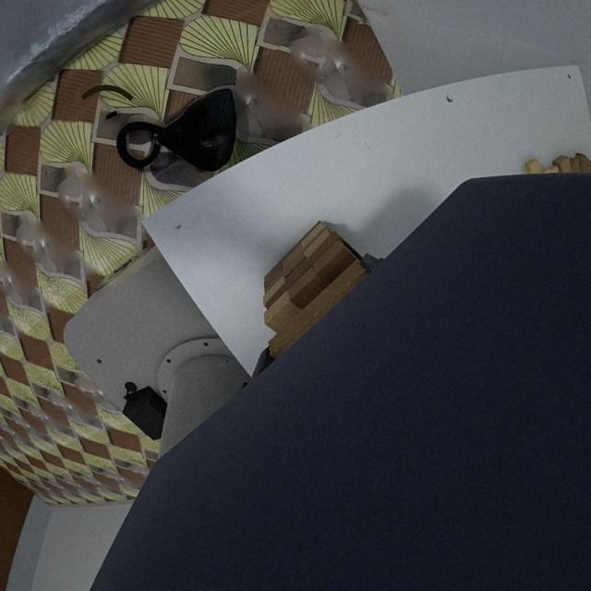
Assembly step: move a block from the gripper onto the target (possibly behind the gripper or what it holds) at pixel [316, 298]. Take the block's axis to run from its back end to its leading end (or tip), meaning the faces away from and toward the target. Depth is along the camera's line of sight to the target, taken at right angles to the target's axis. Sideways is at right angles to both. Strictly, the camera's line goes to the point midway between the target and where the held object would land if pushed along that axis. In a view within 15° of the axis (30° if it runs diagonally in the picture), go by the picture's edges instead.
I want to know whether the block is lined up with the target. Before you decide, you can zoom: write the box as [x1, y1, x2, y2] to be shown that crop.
[210, 240, 390, 420]
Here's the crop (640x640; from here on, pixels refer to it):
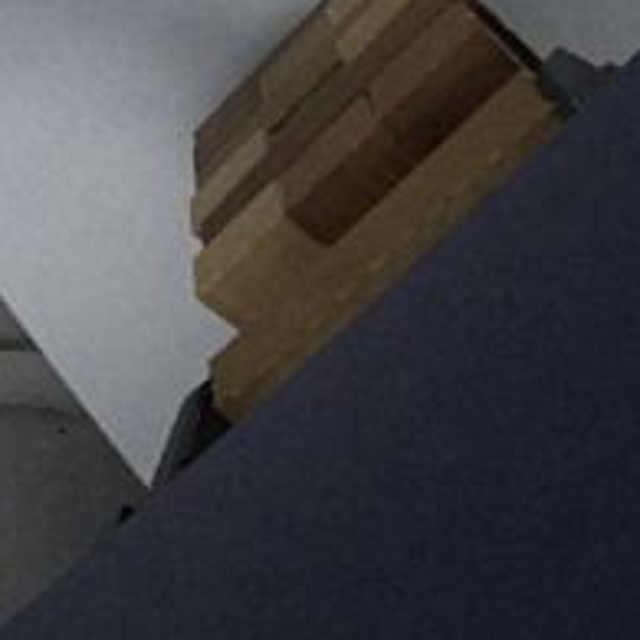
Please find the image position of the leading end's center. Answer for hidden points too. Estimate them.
x=405, y=262
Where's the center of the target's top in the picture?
x=379, y=208
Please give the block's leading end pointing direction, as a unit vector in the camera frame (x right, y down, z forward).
[-0.13, -0.47, 0.87]
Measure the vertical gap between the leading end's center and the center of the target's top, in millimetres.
15.3
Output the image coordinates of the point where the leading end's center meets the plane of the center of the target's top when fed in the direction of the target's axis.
x=385, y=215
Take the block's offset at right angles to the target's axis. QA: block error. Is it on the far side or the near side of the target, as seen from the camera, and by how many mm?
Far side, 1.6 mm
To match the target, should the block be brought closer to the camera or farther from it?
Closer
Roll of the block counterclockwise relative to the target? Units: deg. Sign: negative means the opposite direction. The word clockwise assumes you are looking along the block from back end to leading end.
-1
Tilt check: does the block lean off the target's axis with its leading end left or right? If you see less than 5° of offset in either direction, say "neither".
neither
